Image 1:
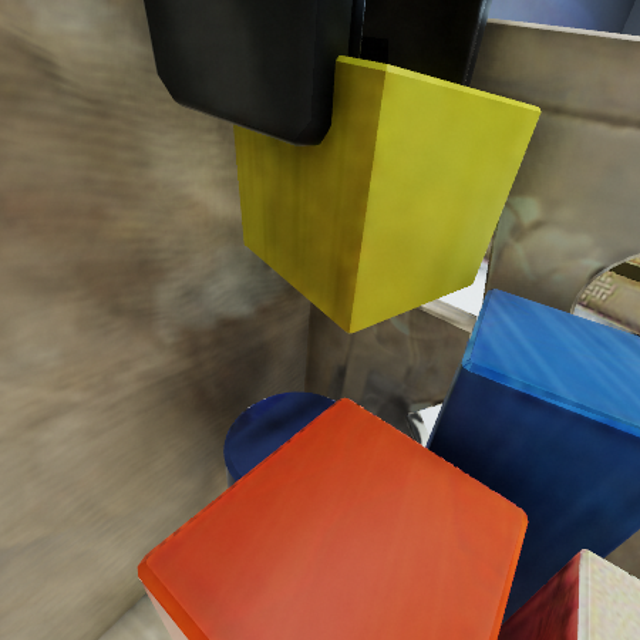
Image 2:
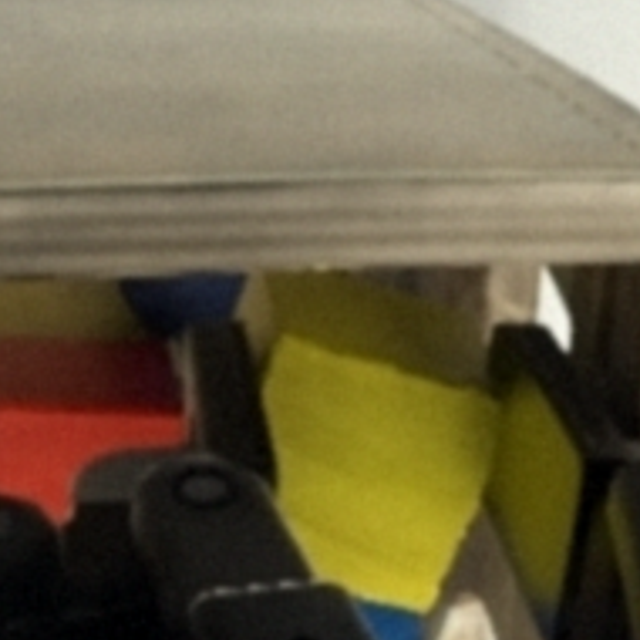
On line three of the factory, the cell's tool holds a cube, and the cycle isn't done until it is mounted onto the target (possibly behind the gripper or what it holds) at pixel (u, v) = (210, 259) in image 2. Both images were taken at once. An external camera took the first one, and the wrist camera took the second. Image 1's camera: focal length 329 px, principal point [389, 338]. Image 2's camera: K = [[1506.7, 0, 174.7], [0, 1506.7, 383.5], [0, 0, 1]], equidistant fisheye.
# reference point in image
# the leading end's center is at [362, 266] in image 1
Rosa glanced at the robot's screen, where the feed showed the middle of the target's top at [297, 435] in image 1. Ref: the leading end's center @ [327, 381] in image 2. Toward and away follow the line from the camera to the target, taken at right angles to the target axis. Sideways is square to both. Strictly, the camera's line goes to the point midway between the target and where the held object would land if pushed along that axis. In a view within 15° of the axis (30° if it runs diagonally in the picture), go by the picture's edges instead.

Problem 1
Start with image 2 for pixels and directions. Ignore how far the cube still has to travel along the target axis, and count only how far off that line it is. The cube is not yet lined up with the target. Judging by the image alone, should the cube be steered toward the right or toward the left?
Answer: Toward the left

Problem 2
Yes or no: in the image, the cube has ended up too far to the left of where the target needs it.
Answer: No

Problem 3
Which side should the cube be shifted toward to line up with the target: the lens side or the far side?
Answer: the lens side

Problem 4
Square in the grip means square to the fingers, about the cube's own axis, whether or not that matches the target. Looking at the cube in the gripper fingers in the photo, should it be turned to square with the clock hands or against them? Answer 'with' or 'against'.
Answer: against

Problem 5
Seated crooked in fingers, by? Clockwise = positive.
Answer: +17°

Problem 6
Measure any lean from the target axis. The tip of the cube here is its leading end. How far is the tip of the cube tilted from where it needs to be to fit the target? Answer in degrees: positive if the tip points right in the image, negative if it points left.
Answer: +4°
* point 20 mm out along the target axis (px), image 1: [301, 364]
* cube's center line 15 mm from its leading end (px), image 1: [375, 175]
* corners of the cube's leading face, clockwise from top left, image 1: [242, 245], [370, 226], [474, 286], [348, 337]
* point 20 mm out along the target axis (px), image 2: [229, 306]
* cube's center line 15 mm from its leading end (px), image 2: [343, 433]
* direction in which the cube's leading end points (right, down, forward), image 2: [-0.04, -0.42, 0.91]
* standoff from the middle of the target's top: 38.2 mm
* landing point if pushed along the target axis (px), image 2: [276, 281]
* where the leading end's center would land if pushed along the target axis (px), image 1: [338, 415]

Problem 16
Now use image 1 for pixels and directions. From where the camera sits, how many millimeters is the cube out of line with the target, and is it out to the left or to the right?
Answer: 8.8 mm, to the right

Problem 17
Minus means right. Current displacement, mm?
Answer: -8.8 mm
